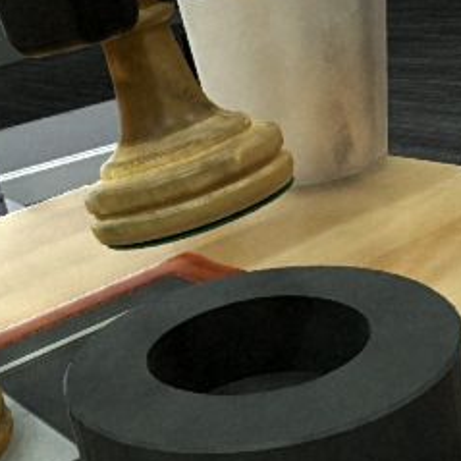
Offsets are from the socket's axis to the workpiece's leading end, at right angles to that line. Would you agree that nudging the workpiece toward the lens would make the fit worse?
Yes
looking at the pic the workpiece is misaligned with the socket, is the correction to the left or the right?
to the right
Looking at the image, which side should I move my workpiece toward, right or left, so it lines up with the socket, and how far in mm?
Right, 5 mm
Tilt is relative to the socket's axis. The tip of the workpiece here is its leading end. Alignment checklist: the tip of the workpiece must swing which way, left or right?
left
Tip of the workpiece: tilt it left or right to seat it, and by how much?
Left by 8°
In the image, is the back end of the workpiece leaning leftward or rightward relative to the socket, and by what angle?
Leftward, 8°
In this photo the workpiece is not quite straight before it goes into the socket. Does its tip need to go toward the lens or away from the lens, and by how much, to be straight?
Away from the lens, 5°
